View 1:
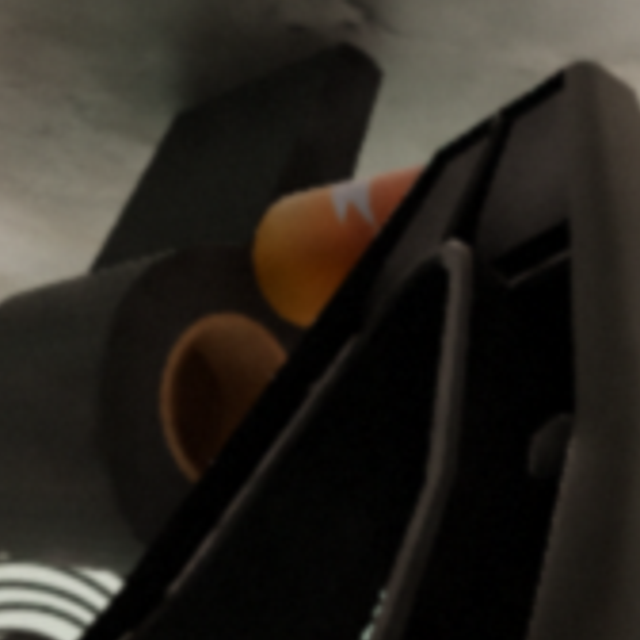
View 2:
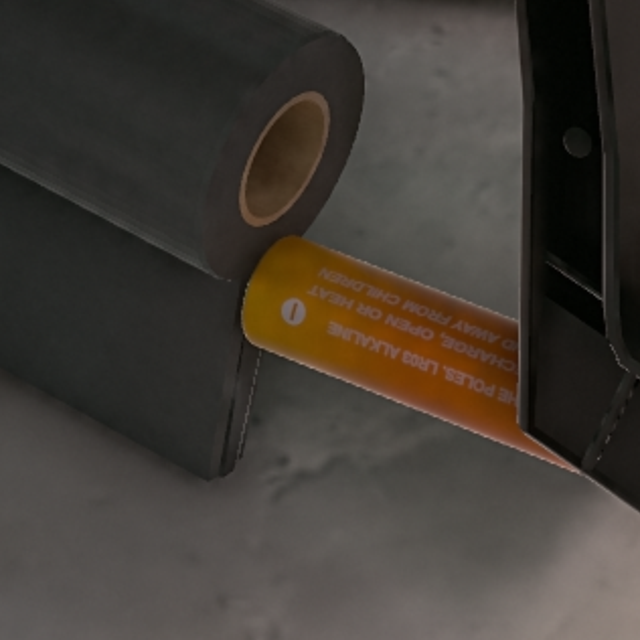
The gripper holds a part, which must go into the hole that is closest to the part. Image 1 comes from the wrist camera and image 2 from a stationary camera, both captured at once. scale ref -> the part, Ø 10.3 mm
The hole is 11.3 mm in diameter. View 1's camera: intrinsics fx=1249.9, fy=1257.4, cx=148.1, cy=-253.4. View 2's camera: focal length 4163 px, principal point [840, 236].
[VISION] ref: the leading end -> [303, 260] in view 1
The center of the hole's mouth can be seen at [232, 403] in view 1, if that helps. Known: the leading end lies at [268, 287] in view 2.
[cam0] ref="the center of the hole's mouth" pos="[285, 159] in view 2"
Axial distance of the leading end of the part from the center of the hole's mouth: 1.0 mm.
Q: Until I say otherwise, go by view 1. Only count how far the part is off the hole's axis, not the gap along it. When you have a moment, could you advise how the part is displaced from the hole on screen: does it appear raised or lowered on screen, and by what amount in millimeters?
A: Raised, 9 mm
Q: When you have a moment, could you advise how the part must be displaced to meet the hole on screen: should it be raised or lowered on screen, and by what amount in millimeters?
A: Lowered, 9 mm
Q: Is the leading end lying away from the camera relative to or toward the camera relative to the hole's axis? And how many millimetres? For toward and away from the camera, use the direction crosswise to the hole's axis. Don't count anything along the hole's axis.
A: 8 mm away
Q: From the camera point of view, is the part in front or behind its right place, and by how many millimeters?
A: Behind, 8 mm
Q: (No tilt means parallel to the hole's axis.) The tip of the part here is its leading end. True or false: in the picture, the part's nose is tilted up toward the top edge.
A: True
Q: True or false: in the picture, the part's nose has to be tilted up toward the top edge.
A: False
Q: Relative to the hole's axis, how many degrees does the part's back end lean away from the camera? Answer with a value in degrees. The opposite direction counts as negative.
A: -6
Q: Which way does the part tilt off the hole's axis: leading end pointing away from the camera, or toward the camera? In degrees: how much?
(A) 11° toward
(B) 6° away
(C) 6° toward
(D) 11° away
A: B
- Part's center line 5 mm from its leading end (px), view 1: [334, 255]
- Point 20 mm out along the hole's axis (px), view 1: [395, 389]
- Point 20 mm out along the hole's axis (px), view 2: [474, 256]
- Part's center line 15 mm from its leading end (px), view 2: [414, 344]
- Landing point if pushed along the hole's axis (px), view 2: [259, 282]
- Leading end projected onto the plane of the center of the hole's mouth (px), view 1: [295, 261]
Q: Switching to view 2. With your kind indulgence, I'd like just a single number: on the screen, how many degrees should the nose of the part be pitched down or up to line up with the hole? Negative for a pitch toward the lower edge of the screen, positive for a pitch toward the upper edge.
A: +6°
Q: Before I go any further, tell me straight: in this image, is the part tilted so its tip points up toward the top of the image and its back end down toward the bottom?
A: No
